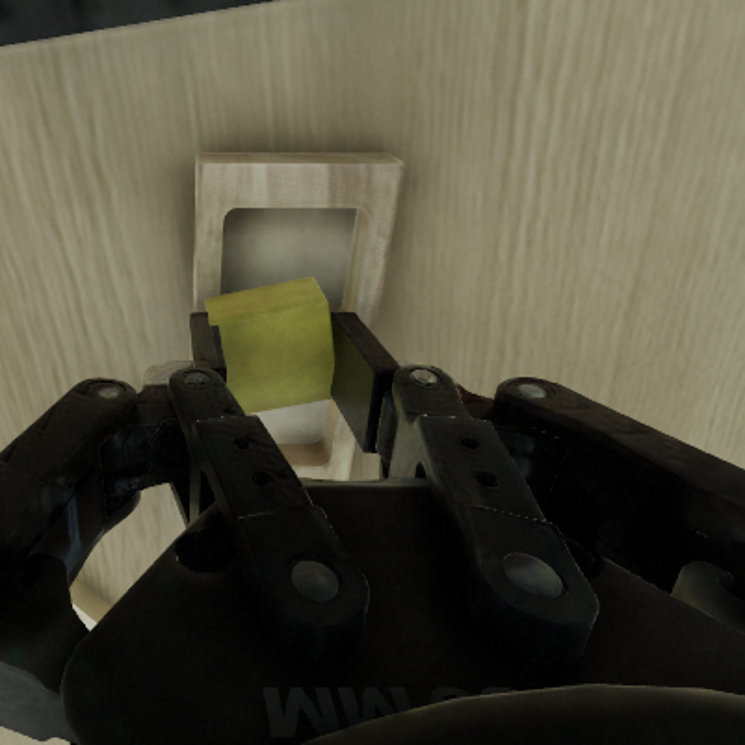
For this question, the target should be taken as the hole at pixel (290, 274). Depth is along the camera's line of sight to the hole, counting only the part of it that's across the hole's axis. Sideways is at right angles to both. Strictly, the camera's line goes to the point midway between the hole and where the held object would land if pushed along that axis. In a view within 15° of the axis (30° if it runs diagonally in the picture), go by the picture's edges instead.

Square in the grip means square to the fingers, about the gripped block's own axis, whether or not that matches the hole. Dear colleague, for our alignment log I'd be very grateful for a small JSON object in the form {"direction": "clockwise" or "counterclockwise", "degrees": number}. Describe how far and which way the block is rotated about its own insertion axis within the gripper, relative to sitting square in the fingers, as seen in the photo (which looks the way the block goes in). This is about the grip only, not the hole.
{"direction": "counterclockwise", "degrees": 12.6}
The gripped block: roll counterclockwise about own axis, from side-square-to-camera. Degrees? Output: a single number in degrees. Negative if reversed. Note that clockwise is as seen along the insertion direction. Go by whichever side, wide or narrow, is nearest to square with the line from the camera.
-7.2
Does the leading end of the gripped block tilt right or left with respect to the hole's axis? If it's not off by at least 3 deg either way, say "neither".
neither
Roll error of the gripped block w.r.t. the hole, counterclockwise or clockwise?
counterclockwise
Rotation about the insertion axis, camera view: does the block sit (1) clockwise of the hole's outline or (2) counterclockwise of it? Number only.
2
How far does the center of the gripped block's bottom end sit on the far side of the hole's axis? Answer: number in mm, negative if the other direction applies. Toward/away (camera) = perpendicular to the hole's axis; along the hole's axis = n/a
+13
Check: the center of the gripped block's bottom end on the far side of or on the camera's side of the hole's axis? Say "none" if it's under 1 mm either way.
far side
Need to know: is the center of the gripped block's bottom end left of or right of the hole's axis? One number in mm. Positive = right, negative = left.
-13
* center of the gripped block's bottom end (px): (266, 332)
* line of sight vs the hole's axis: 25.4 deg
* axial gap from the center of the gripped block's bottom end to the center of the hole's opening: 3 mm
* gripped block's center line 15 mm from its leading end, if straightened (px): (274, 358)
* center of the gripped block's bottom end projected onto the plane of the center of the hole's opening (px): (264, 327)
